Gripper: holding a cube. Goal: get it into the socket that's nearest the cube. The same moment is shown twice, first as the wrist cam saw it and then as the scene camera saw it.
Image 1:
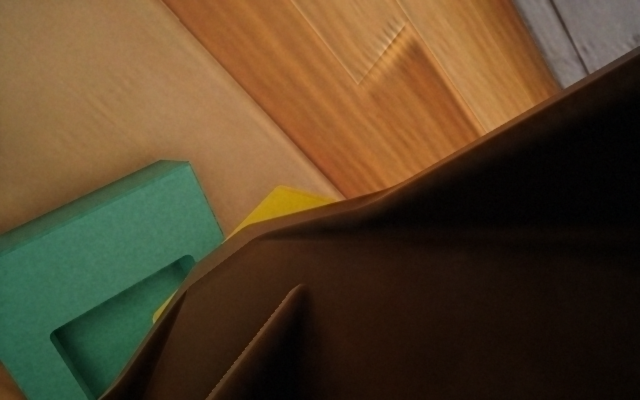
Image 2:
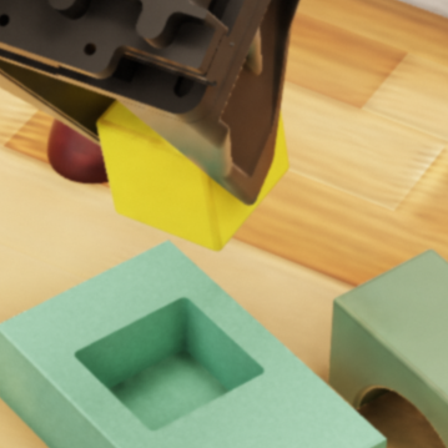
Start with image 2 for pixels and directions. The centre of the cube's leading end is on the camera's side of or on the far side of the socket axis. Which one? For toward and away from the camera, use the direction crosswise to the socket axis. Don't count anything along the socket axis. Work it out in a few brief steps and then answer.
Image 2: leading end at [203, 191], socket at [169, 362]
Image 1: leading end at [273, 300], socket at [156, 348]
Let g be the gap along the axis, d the offset away from image 2's camera, and s the offset to the right in image 2
s ≈ 7.3 mm
In image 2 it looks 38.1 mm out along the axis: 0.71 g + 0.71 d - 0.01 s = 38.1
In image 1 it looks 6.6 mm out along the axis: 0.42 g - 0.63 d + 0.65 s = 6.6
Solving: g = 34.0 mm, d = 19.7 mm
Final answer: far side
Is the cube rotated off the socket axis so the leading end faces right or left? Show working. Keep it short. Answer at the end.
Leading end at [203, 191]
10 mm back along its center line: [197, 160]
If it were straight, that would be at [203, 158]
The difference has a component of 6.3 px left
At about 4.53 px/mm, that's 6.3 / 4.53 = 1.4 mm
Its tail end leans asin(1.4 / 10) = 8° that way, so its leading end points right
Final answer: right
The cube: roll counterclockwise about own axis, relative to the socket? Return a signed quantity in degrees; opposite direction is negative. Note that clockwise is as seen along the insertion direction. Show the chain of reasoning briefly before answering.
Across its leading end, its midline runs from [150, 172] to [256, 212]
Matched to the socket, that would run from [165, 159] to [242, 224]
So it's rolled about 19° counterclockwise
Final answer: 19
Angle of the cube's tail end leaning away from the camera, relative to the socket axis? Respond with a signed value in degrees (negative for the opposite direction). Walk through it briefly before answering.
Leading end at [203, 191]
10 mm back along its center line: [197, 160]
If it were straight, that would be at [203, 158]
The difference has a component of 1.7 px towards the camera
At about 2.97 px/mm, that's 1.7 / 2.97 = 0.6 mm
Its tail end leans asin(0.6 / 10) = 3° that way, so its leading end points away from the camera
Final answer: -3
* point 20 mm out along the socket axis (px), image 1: [184, 383]
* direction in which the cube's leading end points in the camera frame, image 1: [-0.41, -0.12, 0.91]
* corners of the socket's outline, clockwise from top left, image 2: [71, 353], [185, 295], [266, 371], [152, 432]
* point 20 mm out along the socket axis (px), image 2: [169, 298]
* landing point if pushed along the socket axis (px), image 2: [201, 302]
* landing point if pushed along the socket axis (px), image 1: [204, 263]
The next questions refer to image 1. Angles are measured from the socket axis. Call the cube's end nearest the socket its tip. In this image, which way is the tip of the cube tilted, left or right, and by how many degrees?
Right, 8 degrees
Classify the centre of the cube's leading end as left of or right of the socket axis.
right
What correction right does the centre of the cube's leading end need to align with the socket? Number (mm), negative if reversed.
-11.5
